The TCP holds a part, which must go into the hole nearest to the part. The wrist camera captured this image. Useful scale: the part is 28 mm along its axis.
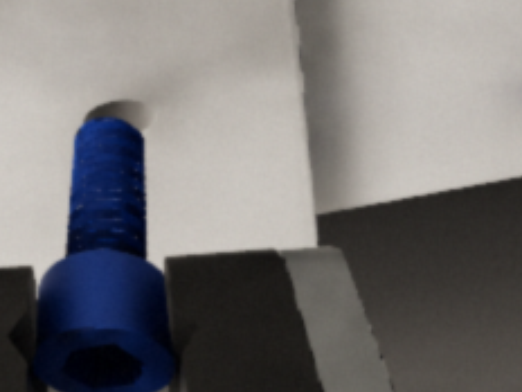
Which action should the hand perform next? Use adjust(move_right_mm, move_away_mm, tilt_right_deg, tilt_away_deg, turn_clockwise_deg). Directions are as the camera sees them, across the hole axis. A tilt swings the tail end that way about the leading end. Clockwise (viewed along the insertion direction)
adjust(1.6, 7.0, 6, 17, 0)
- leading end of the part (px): [109, 140]
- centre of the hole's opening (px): [119, 120]
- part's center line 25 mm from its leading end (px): [104, 334]
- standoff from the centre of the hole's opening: 6.8 mm
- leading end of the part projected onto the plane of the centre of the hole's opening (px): [103, 92]
